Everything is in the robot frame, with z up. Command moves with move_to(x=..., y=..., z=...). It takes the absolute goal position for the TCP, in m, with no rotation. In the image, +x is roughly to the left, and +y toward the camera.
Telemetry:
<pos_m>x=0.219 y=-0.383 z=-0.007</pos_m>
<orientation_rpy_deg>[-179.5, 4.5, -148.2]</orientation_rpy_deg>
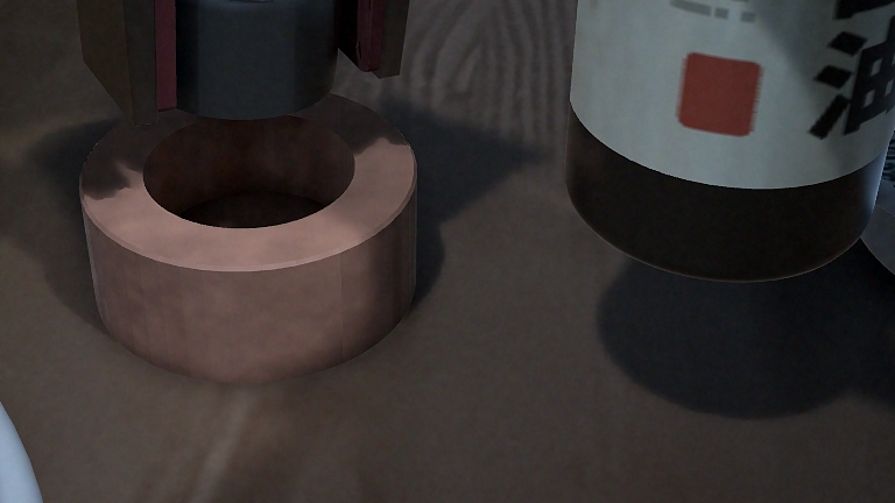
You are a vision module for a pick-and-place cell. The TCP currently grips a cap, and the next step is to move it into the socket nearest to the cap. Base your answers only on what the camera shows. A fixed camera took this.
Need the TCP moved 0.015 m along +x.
move_to(x=0.234, y=-0.383, z=-0.007)

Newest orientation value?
[-179.5, 4.5, -148.2]

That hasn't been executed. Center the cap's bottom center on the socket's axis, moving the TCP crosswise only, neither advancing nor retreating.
move_to(x=0.217, y=-0.379, z=-0.007)
